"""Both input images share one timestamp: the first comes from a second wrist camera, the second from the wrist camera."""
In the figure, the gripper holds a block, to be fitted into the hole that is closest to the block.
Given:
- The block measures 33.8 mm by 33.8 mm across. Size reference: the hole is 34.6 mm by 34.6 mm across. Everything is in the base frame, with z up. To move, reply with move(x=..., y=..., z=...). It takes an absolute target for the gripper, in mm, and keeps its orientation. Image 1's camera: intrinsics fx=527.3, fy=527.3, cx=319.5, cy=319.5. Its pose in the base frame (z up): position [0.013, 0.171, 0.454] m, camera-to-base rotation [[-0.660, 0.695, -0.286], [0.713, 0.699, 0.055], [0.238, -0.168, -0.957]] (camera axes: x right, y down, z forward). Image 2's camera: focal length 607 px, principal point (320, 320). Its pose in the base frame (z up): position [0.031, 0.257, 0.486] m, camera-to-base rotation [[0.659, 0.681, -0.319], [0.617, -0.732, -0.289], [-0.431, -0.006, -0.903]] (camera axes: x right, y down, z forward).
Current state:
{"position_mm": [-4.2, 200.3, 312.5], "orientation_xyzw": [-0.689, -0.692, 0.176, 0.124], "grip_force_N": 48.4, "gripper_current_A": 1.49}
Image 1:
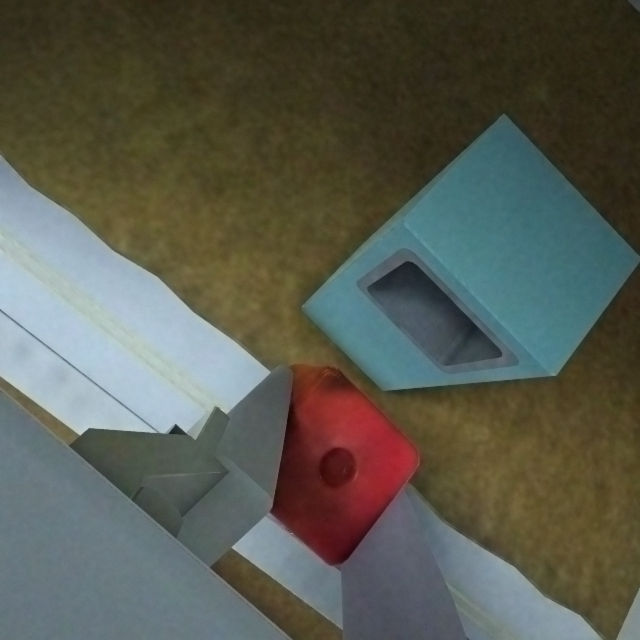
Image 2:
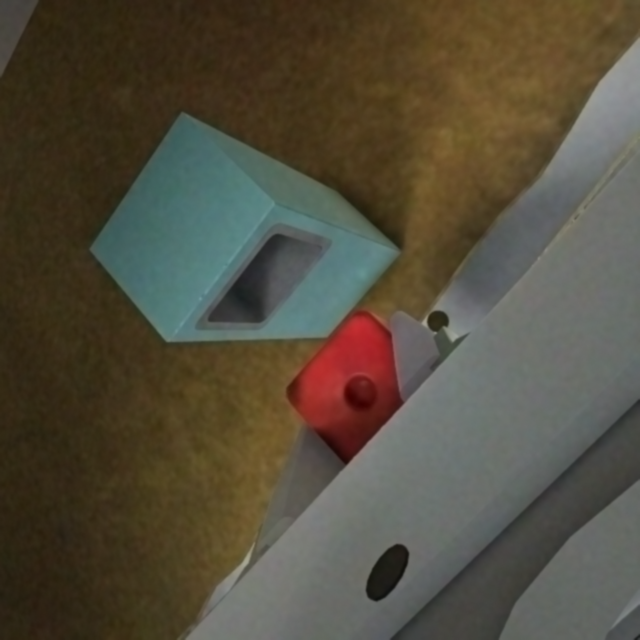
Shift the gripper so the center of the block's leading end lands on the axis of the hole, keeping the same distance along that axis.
move(x=-4.2, y=200.3, z=312.5)
